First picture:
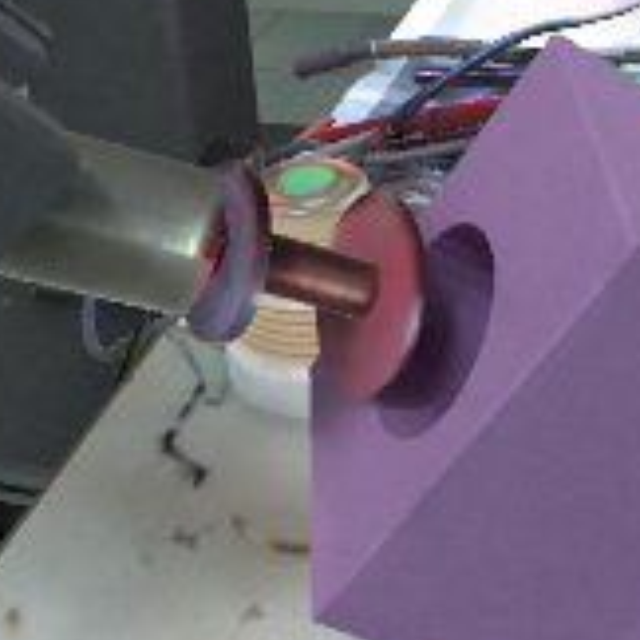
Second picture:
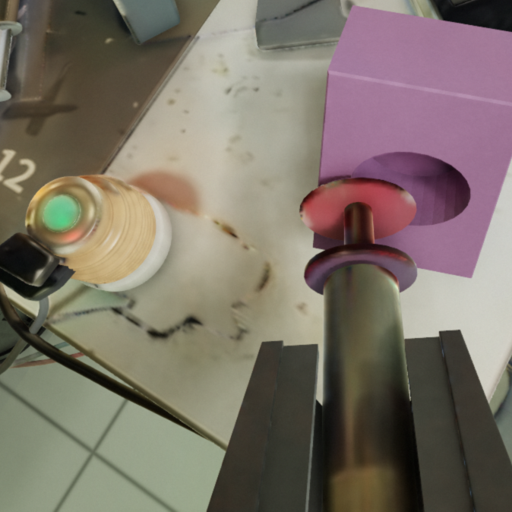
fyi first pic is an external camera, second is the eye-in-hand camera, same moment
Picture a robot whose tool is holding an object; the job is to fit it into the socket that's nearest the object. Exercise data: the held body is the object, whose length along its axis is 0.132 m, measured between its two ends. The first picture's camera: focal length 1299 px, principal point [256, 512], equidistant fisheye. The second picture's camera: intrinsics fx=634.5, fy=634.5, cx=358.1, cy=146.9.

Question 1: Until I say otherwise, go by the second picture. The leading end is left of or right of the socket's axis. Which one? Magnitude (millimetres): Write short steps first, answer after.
Leading end at [357, 205], socket at [409, 190]
Gap along the axis ≈ 2.9 mm
Pushed straight in, it lands at [359, 198]
Its miss has a component of 47.4 px left
Scale that way ≈ 3.43 px/mm
Offset = 47.4 / 3.43 = 13.8 mm
Answer: left, 13.8 mm
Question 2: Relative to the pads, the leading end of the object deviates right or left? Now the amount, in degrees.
0 deg
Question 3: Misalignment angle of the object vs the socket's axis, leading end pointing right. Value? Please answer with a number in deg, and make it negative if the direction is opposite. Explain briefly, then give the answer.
Leading end at [357, 205]
50 mm back along its center line: [364, 363]
If it were straight, that would be at [322, 352]
The difference has a component of 43.0 px right
At about 4.3 px/mm, that's 43.0 / 4.3 = 10.0 mm
Its tail end leans asin(10.0 / 50) = 12° that way, so its leading end points left
Answer: -12
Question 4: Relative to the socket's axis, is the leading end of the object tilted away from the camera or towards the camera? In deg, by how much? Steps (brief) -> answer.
If it were straight, the object would be seen about 44° from end-on
It's seen about 47° from end-on
Its tail end leans 47 - 44 = 3° away from the camera, so its leading end points towards the camera
Answer: towards, 3 deg
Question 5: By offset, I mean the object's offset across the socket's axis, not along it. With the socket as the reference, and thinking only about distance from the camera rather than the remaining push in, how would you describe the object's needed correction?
Closer to the camera
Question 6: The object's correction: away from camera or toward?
Toward the camera.
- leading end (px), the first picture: [379, 293]
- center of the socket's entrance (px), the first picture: [431, 328]
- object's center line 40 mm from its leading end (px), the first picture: [112, 222]
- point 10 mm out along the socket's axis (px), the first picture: [365, 297]
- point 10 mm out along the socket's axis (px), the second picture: [405, 214]
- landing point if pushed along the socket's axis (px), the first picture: [397, 301]
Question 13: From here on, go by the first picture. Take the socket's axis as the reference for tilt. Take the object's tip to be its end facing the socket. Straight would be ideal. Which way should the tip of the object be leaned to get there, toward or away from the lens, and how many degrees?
Toward the lens, 8°
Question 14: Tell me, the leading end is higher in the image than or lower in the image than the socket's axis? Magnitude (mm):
higher, 1.2 mm
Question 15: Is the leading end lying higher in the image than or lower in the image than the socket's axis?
higher
